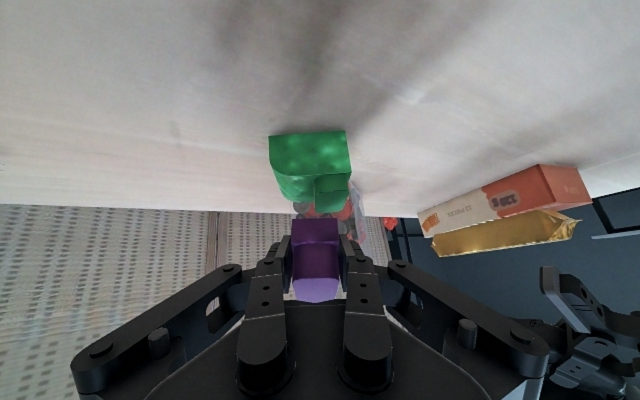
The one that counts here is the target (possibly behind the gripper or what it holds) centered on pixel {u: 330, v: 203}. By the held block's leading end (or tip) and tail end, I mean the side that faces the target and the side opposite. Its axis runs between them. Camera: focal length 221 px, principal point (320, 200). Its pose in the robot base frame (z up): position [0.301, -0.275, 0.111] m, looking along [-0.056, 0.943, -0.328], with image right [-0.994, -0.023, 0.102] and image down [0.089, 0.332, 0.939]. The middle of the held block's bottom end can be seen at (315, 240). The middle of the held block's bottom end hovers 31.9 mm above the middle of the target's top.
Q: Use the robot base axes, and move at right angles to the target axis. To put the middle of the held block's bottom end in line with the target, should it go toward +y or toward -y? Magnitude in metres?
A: Unclear from this view: probably between 0.0080 m +y and 0.0200 m +y. I'd look again from closer, or from another side.

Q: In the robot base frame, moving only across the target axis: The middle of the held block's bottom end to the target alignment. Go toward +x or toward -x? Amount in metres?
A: 0.0166 m -x

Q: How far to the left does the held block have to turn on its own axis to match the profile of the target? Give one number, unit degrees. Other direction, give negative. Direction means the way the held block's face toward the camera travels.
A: 0

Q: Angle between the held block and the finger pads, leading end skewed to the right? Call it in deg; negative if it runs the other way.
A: 0

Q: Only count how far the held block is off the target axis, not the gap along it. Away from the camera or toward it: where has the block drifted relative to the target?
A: Toward it

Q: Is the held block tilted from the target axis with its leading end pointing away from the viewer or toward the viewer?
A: away

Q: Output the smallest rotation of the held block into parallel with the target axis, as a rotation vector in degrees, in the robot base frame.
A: [-18, -4, 0]

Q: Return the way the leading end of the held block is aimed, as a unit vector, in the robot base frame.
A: [-0.07, 0.31, -0.95]

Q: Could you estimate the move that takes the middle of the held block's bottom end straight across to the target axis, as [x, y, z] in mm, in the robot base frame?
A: [-16.6, 9.8, 0.0]

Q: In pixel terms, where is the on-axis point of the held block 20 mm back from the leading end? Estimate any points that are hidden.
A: (315, 265)

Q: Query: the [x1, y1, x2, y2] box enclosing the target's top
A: [314, 190, 349, 213]

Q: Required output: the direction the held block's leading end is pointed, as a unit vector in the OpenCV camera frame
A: [-0.03, -0.79, 0.61]

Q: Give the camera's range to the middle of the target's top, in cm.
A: 19.3 cm

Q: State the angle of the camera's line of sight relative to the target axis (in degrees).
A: 72

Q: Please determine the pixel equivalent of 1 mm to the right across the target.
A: 1.1

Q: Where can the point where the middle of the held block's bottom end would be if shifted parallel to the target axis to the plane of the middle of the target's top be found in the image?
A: (311, 201)
